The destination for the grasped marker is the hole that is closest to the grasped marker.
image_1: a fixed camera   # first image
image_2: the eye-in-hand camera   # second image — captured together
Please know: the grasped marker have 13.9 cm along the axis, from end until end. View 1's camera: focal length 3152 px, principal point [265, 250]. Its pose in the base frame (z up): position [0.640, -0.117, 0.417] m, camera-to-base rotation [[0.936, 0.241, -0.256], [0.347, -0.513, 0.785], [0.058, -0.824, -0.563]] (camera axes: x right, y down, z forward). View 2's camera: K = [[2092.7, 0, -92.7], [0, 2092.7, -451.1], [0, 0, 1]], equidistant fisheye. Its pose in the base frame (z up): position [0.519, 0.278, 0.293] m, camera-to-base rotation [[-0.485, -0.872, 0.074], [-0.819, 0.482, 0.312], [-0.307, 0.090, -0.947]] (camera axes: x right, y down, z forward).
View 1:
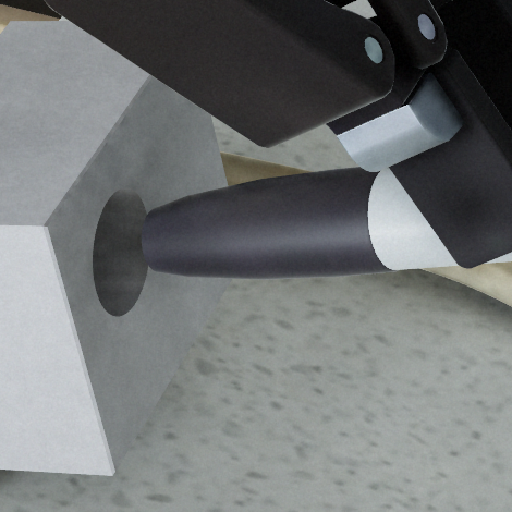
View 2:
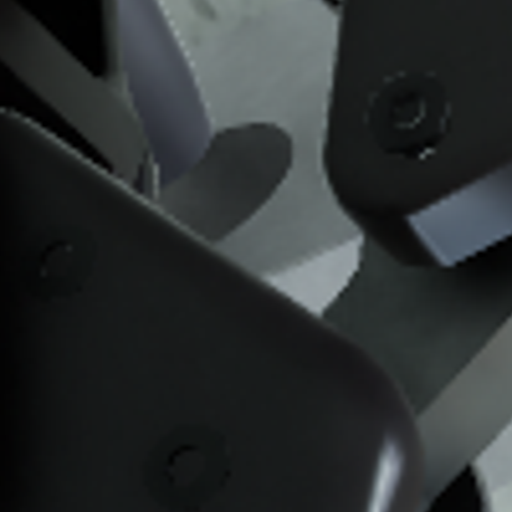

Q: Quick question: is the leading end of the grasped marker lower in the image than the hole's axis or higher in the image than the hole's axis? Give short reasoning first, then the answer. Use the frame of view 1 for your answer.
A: Leading end at [157, 240], hole at [121, 251]
Gap along the axis ≈ 9.2 mm
Pushed straight in, it lands at [114, 238]
Its miss has a component of 12.8 px up in the image
Scale that way ≈ 5.09 px/mm
Offset = 12.8 / 5.09 = 2.5 mm
Final answer: higher
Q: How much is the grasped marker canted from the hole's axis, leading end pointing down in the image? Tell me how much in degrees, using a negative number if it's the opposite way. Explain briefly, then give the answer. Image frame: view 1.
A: Leading end at [157, 240]
50 mm back along its center line: [386, 217]
If it were straight, that would be at [398, 246]
The difference has a component of 28.1 px up in the image
At about 5.32 px/mm, that's 28.1 / 5.32 = 5.3 mm
Its rear end leans asin(5.3 / 50) = 6° that way, so its leading end points down in the image
Final answer: 6
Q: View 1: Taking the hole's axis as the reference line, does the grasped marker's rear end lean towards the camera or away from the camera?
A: towards
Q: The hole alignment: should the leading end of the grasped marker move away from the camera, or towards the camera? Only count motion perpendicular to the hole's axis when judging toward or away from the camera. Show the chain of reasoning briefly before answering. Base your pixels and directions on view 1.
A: View 1: leading end at [157, 240], hole at [121, 251]
View 2: leading end at [162, 153], hole at [192, 196]
Let g be the gap along the axis, d the offset away from view 1's camera, and s the offset downward in view 1
s ≈ -2.5 mm
In view 1 it looks 6.8 mm out along the axis: 0.9 g + 0.43 d = 6.8
In view 2 it looks 0.0 mm across the axis (right is positive): -0.59 d + 0.81 s = 0.0
Solving: g = 9.2 mm, d = -3.4 mm
Final answer: away
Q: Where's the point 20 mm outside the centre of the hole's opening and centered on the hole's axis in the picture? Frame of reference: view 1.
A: [214, 254]
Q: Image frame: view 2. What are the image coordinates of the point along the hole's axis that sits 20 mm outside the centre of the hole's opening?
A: [104, 71]
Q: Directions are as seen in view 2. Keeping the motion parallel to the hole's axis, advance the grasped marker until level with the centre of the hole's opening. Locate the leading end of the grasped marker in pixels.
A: [202, 210]
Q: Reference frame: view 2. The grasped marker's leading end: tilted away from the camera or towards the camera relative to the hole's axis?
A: away
